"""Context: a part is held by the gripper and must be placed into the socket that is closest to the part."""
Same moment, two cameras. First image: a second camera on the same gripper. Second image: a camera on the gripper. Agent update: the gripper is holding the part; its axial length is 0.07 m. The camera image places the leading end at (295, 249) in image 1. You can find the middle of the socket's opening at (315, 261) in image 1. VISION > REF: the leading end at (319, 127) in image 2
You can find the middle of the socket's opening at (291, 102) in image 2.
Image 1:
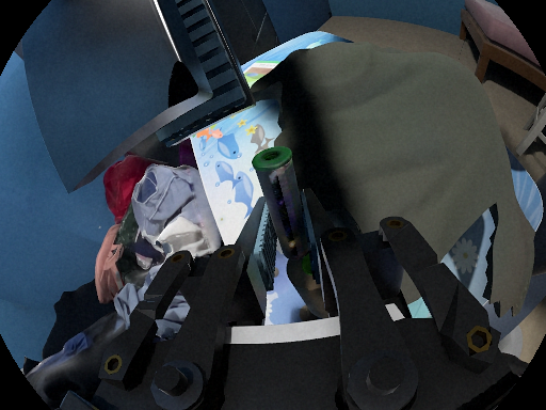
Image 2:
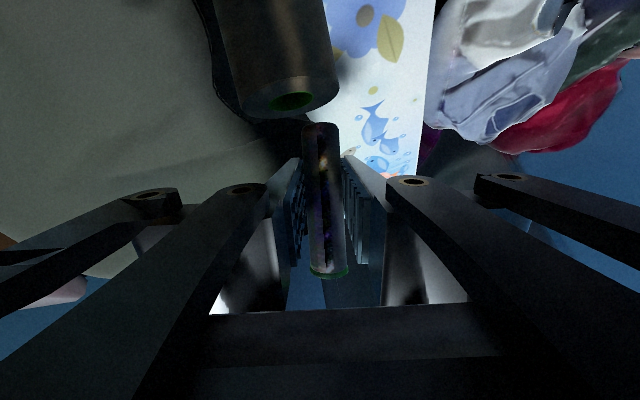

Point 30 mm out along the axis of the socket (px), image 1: (303, 232)
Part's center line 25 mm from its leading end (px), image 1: (289, 224)
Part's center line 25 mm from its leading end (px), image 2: (322, 180)
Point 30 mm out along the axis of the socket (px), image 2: (307, 169)
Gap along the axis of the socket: 12.2 mm
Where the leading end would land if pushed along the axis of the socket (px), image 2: (313, 100)
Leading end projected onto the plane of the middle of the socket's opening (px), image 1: (301, 260)

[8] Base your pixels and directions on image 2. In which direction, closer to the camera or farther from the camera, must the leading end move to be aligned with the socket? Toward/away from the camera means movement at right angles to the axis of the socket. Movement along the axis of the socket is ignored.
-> Closer

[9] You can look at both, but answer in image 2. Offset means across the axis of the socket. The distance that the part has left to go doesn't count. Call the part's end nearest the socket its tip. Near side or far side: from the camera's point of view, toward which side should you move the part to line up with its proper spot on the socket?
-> Near side

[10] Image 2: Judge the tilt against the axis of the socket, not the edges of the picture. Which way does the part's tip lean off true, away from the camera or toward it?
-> Away

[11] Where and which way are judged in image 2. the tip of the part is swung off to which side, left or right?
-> right

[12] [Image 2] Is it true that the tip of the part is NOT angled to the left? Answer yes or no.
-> yes

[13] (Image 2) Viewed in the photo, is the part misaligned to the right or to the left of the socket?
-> Right
